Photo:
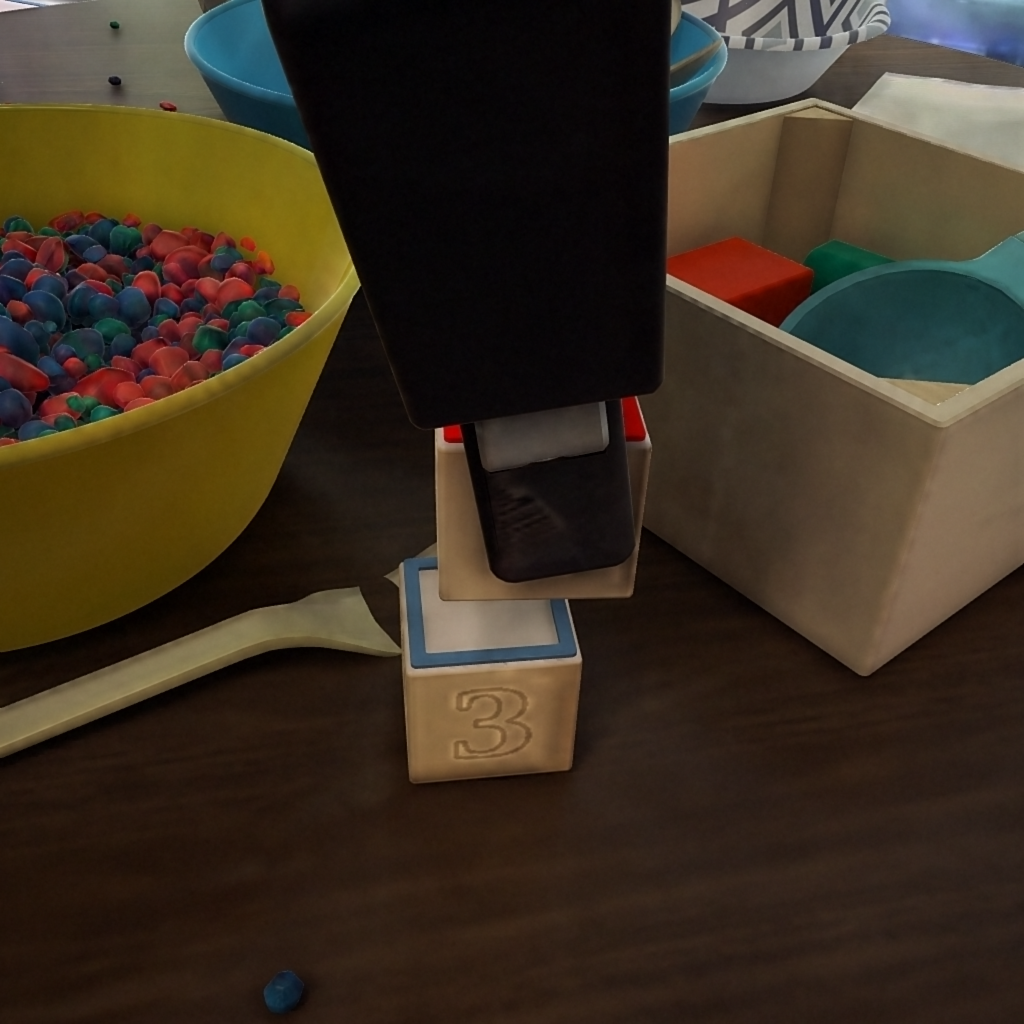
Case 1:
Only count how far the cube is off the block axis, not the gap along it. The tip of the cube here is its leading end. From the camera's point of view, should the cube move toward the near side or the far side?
Toward the far side.
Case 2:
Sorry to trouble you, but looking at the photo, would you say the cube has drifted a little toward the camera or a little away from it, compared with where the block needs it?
toward
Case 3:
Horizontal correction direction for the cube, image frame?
left
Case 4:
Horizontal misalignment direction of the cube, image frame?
right
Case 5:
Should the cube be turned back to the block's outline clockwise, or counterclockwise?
counterclockwise
